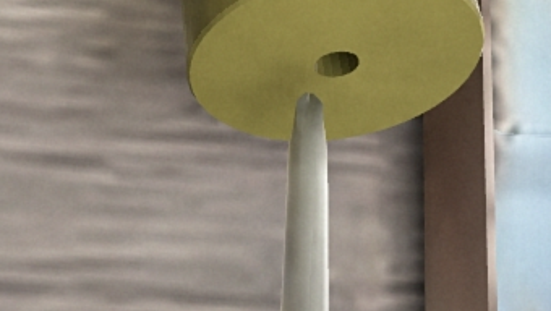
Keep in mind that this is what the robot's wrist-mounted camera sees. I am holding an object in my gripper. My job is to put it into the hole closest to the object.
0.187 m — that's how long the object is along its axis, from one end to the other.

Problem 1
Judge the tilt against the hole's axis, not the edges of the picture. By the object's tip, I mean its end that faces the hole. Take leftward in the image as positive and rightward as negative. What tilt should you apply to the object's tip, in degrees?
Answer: 5°
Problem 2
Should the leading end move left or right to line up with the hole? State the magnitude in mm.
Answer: Right, 5 mm
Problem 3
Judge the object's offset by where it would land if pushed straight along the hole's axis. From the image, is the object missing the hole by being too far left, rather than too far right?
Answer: Yes
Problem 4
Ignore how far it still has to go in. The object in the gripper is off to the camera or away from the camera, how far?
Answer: Away from the camera, 1 mm.
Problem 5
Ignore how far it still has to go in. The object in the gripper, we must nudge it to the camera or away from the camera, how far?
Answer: To the camera, 1 mm.
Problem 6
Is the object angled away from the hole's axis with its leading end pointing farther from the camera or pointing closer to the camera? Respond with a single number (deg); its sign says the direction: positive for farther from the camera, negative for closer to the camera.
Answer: 25
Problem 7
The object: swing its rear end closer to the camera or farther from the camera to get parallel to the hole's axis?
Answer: Farther
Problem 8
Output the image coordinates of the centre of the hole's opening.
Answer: [336, 64]
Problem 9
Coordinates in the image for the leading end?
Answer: [308, 96]
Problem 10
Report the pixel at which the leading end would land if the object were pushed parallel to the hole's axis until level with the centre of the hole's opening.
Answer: [305, 74]
